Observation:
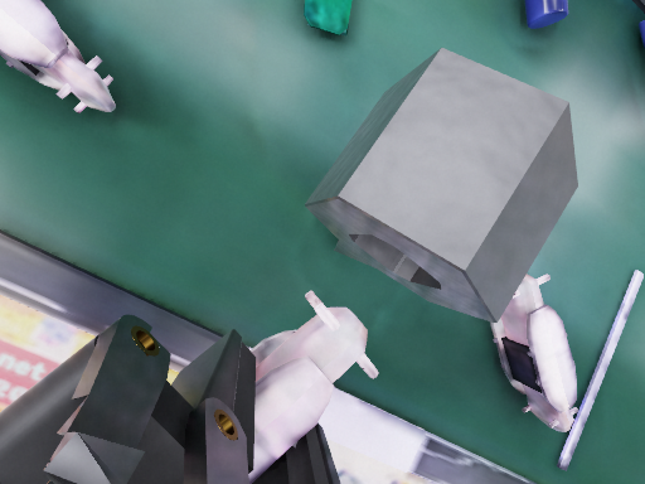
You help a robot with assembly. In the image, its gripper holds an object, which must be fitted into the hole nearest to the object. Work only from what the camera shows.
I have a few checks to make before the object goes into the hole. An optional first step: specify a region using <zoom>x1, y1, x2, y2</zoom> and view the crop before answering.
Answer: <zoom>230, 110, 570, 450</zoom>
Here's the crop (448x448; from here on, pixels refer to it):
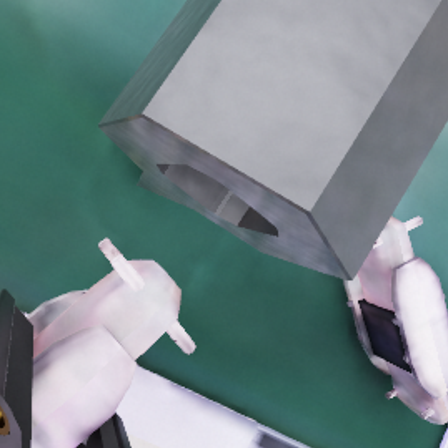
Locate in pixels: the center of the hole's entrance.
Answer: (214, 198)
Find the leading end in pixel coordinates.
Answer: (166, 274)
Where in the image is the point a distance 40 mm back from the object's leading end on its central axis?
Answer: (45, 378)
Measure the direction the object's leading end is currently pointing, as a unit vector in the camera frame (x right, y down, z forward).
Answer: [0.77, -0.63, 0.11]
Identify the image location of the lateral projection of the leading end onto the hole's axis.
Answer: (164, 273)
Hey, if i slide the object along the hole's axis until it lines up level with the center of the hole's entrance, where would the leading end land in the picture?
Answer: (216, 199)
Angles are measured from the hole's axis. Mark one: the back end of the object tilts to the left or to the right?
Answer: left
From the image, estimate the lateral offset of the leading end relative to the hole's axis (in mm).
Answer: 0.6 mm
